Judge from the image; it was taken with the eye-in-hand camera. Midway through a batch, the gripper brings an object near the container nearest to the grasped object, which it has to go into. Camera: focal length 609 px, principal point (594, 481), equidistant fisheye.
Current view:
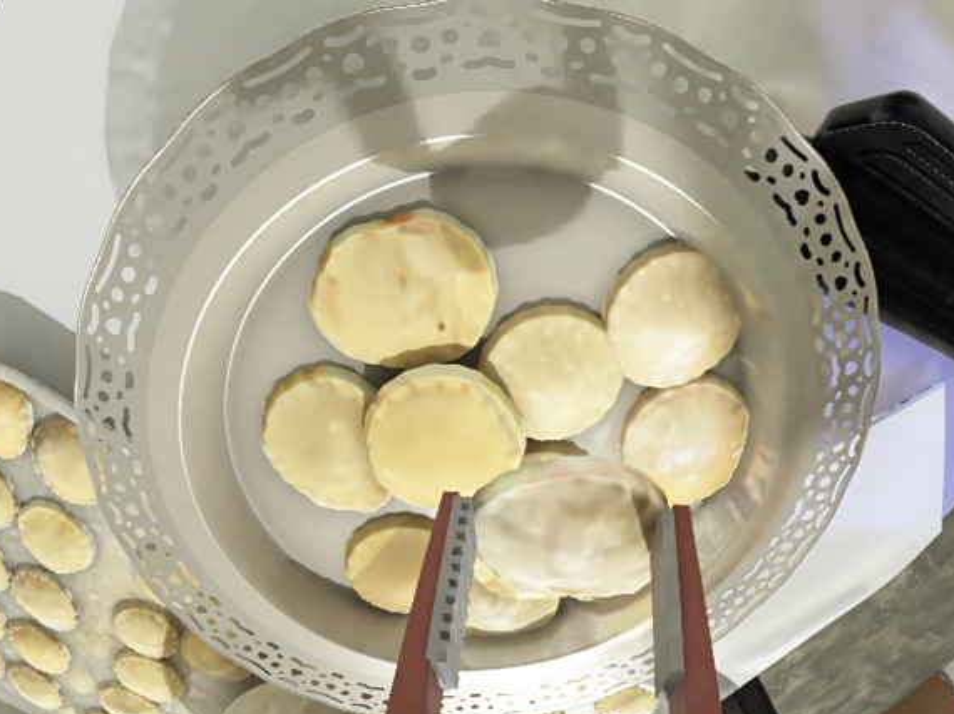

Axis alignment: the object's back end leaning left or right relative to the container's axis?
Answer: Left
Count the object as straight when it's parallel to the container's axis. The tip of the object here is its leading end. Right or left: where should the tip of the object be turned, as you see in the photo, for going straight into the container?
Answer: left
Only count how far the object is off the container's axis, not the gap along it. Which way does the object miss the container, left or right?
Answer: right
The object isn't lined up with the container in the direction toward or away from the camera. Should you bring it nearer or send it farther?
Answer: Farther
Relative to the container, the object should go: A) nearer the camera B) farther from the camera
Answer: B
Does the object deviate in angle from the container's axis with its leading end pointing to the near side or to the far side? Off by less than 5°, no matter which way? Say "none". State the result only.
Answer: Near side
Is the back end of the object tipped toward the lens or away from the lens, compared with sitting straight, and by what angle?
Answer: Away from the lens, 10°
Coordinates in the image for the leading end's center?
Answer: (575, 534)
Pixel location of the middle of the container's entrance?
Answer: (492, 469)
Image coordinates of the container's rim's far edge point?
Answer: (547, 656)
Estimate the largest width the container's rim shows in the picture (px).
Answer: 606 px
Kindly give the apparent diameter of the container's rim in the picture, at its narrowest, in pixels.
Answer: 525 px
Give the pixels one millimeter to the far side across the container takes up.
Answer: 2.5
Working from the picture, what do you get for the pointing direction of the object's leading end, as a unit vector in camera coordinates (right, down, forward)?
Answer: [0.00, -0.75, 0.66]
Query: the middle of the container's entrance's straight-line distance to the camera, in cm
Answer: 20.4 cm
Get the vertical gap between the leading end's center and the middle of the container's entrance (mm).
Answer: 53.5 mm
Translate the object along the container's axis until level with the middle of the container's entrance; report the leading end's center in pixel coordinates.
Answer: (541, 427)
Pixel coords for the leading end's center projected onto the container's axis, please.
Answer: (512, 582)
